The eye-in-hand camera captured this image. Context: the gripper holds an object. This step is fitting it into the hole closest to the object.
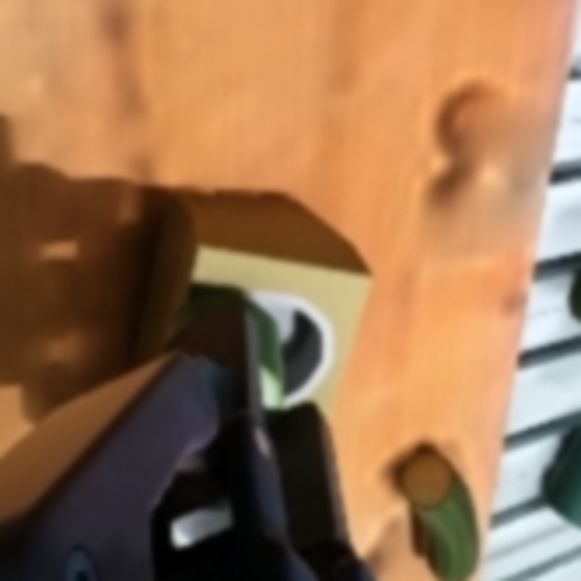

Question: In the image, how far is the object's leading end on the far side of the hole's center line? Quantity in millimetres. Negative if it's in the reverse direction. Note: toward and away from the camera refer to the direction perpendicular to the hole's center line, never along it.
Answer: -9.6
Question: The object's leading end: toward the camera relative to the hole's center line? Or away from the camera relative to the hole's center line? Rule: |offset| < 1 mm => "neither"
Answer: Toward
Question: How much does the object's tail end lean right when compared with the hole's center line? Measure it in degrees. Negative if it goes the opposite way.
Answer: -9
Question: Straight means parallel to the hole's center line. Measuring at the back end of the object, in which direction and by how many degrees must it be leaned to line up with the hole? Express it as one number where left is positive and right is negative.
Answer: -9°
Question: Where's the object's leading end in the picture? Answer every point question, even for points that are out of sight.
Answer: (223, 340)
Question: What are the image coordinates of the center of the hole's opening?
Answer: (265, 353)
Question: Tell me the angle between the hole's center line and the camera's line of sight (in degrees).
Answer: 35°
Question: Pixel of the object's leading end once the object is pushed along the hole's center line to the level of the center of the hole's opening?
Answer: (221, 333)
